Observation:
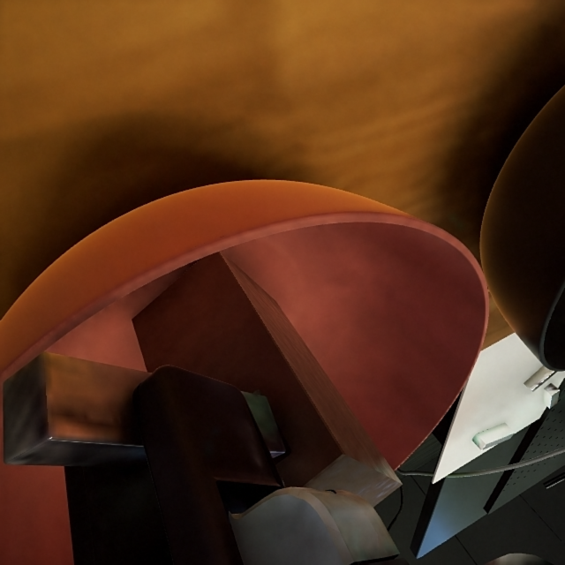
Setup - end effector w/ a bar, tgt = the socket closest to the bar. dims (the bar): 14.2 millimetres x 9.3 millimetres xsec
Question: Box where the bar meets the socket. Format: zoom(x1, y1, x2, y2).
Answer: zoom(70, 200, 420, 550)
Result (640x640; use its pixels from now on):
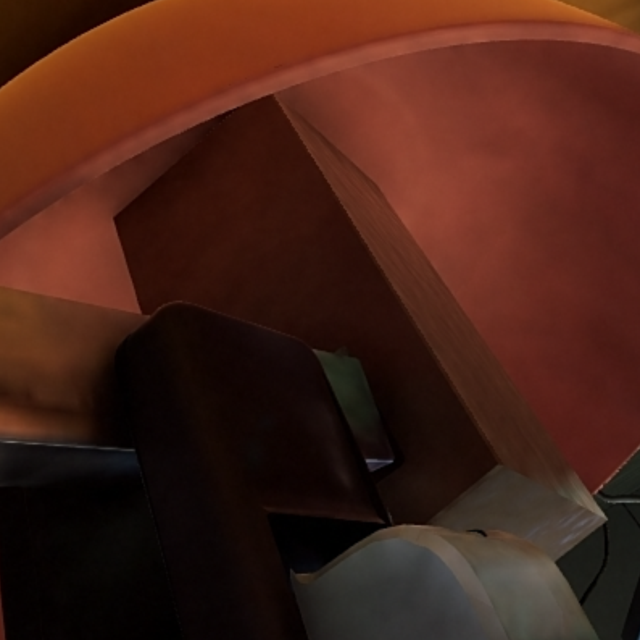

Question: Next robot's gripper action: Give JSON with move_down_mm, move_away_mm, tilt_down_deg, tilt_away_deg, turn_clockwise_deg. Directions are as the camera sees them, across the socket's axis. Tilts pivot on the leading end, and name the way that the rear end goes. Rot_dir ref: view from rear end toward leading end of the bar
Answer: {"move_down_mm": 2.0, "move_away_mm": 4.6, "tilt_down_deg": -10, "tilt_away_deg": 3, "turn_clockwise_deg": -12}

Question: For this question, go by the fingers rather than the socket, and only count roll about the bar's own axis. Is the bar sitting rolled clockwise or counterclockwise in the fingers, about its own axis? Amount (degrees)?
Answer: Clockwise, 10°

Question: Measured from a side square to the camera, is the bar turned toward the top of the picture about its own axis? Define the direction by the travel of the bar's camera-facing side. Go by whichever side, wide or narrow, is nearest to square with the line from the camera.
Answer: Yes
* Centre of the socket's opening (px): [332, 432]
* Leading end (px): [350, 422]
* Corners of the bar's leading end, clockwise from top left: [307, 388], [360, 356], [397, 460], [339, 492]
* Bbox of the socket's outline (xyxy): [267, 343, 406, 532]
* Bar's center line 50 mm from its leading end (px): [6, 389]
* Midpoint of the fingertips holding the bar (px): [160, 399]
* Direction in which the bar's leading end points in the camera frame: [0.50, 0.33, 0.80]
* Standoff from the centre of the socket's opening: 4 mm
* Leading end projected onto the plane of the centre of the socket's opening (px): [364, 429]
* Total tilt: 10°
